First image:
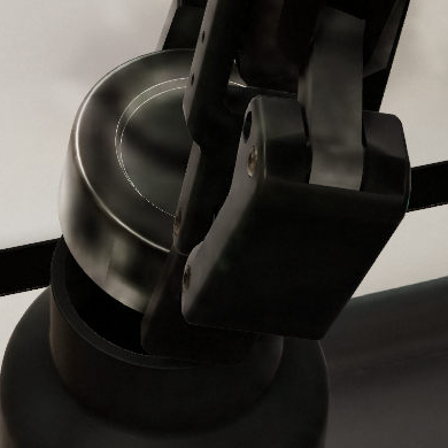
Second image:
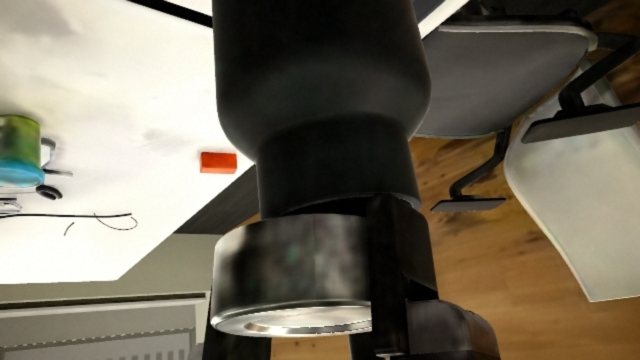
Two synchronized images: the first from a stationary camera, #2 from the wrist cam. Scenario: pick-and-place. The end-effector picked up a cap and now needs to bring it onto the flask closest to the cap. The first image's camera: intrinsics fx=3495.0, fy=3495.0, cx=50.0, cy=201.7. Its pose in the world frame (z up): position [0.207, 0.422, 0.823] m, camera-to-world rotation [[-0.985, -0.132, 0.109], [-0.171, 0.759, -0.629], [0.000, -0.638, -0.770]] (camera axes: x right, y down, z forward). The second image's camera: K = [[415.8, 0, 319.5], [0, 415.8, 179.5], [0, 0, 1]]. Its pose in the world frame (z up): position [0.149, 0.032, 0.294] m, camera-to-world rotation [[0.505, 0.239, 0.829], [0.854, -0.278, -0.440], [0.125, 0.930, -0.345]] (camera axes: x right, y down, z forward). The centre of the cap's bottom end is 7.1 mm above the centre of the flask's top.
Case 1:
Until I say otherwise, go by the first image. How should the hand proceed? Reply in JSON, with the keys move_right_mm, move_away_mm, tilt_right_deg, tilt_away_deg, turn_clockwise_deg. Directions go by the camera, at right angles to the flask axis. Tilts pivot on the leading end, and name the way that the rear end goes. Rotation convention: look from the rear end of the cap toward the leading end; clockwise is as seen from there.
{"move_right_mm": -4.5, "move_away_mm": -9.1, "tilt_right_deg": -8, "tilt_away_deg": 0, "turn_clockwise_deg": 0}
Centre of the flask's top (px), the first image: [169, 273]
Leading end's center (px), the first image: [193, 218]
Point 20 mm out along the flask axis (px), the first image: [171, 211]
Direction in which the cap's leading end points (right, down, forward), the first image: [-0.14, 0.62, 0.77]
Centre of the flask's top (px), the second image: [341, 220]
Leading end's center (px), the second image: [311, 248]
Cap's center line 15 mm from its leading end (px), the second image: [313, 299]
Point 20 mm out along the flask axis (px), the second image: [351, 287]
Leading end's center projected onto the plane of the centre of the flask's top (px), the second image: [309, 225]
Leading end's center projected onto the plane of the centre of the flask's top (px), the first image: [192, 240]
